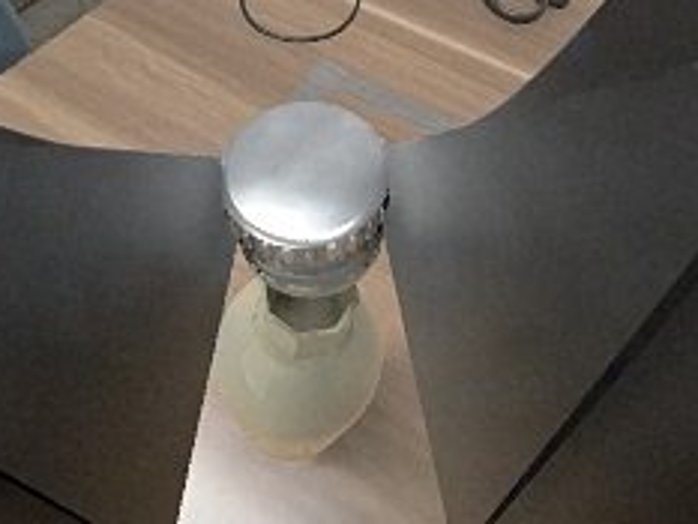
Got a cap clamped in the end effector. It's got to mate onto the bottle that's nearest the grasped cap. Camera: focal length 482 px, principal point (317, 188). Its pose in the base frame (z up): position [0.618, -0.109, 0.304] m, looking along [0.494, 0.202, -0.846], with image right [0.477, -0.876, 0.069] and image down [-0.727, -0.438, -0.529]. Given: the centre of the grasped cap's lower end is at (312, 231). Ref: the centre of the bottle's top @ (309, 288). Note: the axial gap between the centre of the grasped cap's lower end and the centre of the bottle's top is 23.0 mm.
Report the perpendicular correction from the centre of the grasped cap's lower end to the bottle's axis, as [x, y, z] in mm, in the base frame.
[-4.7, -3.2, 0.0]
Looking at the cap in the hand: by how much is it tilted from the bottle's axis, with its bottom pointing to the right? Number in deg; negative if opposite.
6
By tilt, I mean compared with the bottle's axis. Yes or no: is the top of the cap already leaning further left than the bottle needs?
yes
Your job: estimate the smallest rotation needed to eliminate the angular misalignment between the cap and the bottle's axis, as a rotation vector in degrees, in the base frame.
[5, 5, 0]
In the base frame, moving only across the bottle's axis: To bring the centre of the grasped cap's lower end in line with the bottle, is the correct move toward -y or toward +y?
-y
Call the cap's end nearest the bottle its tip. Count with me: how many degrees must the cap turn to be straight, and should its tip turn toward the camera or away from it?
3 degrees, toward the camera.
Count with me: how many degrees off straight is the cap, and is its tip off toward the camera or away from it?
3 degrees, away from the camera.
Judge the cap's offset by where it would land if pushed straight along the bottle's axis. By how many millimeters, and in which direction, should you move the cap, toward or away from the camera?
5.5 mm toward the camera
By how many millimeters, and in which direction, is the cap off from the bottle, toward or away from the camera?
5.5 mm away from the camera
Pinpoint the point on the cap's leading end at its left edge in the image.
(244, 224)
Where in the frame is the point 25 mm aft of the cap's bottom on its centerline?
(304, 176)
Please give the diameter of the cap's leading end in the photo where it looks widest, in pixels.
139 px
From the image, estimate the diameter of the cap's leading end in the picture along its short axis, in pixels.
126 px
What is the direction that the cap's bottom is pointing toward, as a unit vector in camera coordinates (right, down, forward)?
[0.05, 0.50, 0.87]
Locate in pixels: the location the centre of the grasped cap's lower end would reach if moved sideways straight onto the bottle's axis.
(314, 253)
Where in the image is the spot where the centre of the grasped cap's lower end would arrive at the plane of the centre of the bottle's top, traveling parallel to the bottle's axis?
(307, 268)
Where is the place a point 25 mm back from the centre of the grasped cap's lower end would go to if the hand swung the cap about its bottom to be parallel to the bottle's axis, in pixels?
(319, 172)
